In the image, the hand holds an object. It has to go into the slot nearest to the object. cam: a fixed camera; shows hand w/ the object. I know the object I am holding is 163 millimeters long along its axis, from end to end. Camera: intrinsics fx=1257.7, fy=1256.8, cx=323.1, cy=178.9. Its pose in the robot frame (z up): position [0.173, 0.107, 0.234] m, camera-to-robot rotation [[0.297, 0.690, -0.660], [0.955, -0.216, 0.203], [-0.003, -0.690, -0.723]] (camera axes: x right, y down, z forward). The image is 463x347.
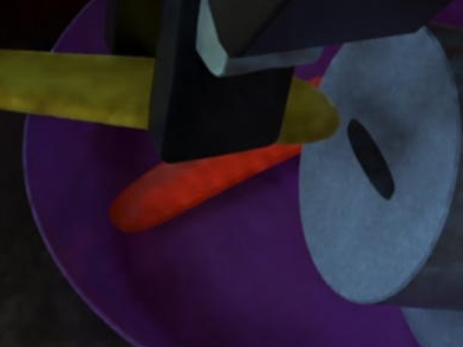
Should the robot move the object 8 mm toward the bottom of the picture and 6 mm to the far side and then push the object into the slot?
No. Swing the object's tail end 5 degrees toward the top of the picture, pivoting on its leading end. Then make that move, and guide it straight in.
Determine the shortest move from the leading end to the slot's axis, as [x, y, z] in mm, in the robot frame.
[0.4, -4.5, -9.0]
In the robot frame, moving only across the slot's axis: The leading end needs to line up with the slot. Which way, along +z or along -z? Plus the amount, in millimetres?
-z, 9 mm
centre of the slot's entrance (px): (370, 158)
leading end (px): (334, 109)
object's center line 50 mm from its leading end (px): (80, 91)
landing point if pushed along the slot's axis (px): (392, 119)
